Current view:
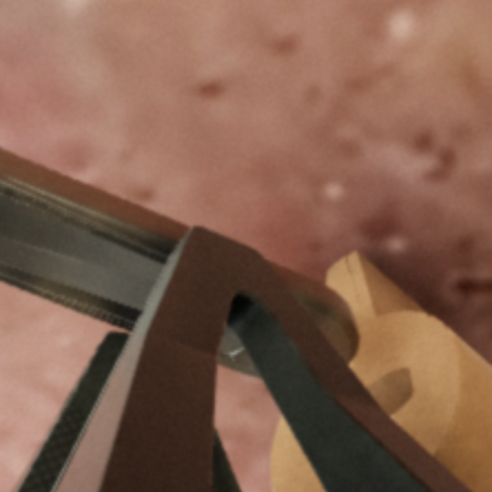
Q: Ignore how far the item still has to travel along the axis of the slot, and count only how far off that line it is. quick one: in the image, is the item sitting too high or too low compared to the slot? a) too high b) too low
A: a

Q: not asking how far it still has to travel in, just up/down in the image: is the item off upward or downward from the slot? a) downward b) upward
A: b

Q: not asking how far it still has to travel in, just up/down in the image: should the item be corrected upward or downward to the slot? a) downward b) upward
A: a

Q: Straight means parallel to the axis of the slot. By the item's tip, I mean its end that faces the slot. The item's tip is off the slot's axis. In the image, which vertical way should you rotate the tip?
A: Down
